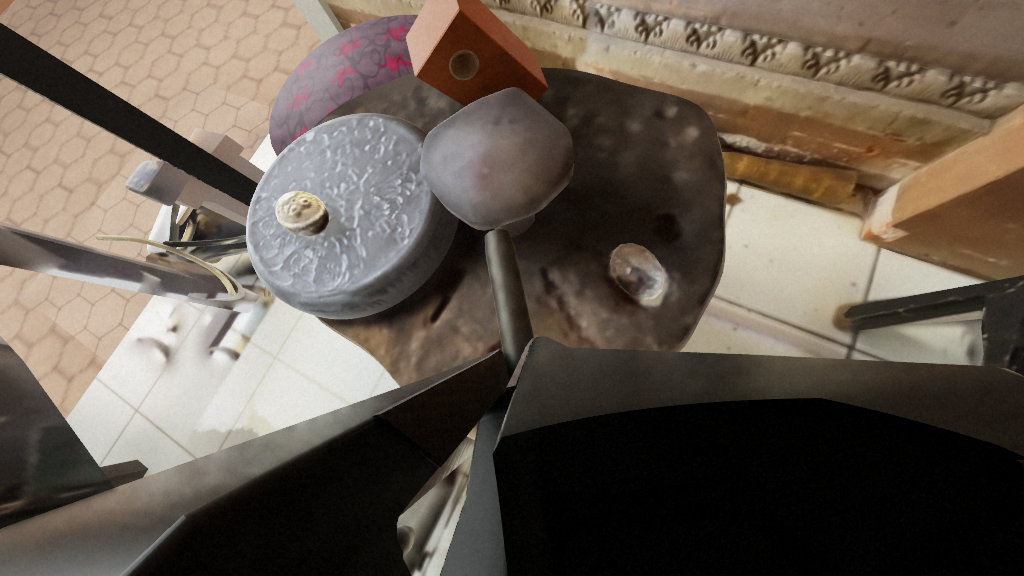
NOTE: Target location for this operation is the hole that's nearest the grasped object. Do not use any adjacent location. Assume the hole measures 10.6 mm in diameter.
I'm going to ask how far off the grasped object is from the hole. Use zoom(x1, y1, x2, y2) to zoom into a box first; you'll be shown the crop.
zoom(290, 0, 690, 400)
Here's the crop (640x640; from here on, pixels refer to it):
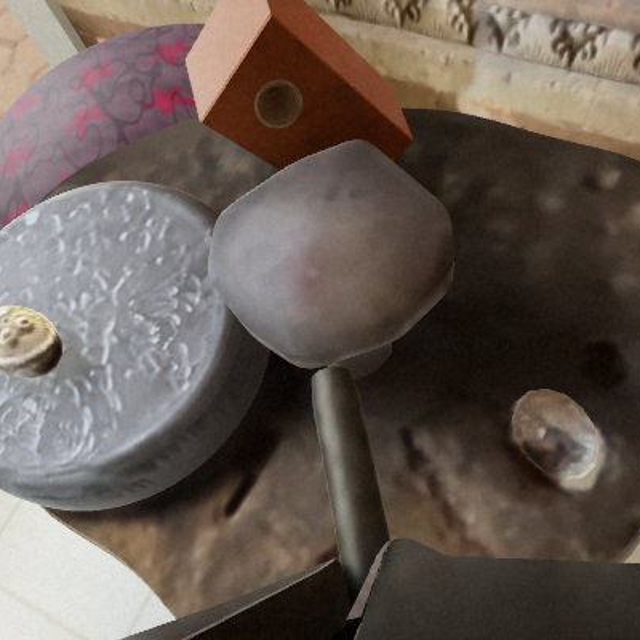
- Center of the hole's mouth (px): [278, 105]
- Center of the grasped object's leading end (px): [331, 377]
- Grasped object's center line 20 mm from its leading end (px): [348, 466]
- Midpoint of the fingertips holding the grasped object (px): [370, 581]
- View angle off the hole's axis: 37.3 degrees
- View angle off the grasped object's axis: 60.3 degrees
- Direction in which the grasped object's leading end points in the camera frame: [-0.19, -0.92, 0.34]
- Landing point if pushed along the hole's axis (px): [255, 112]
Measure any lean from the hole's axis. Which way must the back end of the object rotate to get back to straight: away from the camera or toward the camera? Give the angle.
Away from the camera, 3.1°
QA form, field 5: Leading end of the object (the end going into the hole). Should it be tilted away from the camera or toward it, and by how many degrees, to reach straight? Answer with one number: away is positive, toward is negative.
-3.1°
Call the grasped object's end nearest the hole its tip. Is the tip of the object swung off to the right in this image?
Yes.
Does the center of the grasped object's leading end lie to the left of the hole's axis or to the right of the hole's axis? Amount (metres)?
0.0062 m left
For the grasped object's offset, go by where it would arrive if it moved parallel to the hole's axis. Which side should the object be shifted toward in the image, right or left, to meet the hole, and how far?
Right, 6.2 mm
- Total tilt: 5.2 degrees
